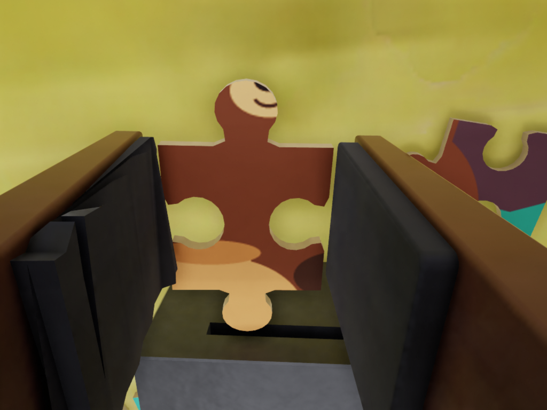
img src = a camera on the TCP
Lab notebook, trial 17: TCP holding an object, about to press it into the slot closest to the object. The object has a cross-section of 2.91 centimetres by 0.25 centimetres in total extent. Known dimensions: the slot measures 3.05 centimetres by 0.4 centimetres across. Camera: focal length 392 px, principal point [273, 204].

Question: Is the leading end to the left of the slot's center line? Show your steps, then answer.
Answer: Leading end at [247, 326], slot at [277, 330]
Gap along the axis ≈ 2.7 mm
Pushed straight in, it lands at [247, 337]
Its miss has a component of 29.9 px left
Scale that way ≈ 4.64 px/mm
Offset = 29.9 / 4.64 = 6.4 mm
Answer: yes
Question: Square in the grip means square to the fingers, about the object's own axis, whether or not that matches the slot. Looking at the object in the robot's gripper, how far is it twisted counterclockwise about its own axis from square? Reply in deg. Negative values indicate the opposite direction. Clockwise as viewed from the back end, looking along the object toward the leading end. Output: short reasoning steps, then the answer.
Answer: Across its leading end, its midline runs from [230, 326] to [264, 327]
Square in the fingers, that would run from [230, 327] to [264, 326]
So it's rolled about 1° clockwise
Answer: -1
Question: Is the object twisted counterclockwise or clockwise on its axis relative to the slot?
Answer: counterclockwise
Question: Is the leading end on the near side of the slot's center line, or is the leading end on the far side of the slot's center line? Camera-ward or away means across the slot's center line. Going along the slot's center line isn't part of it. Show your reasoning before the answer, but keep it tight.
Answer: Leading end at [247, 326], slot at [277, 330]
Gap along the axis ≈ 2.7 mm
Pushed straight in, it lands at [247, 337]
Its miss has a component of 5.7 px to the near side
Scale that way ≈ 3.2 px/mm
Offset = 5.7 / 3.2 = 1.8 mm
Answer: near side
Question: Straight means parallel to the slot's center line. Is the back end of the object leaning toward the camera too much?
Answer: Yes
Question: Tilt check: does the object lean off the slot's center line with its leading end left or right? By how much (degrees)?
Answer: left, 1°
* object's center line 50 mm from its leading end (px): [246, 79]
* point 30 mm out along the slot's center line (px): [279, 203]
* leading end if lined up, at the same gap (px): [277, 320]
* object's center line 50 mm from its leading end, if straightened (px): [241, 78]
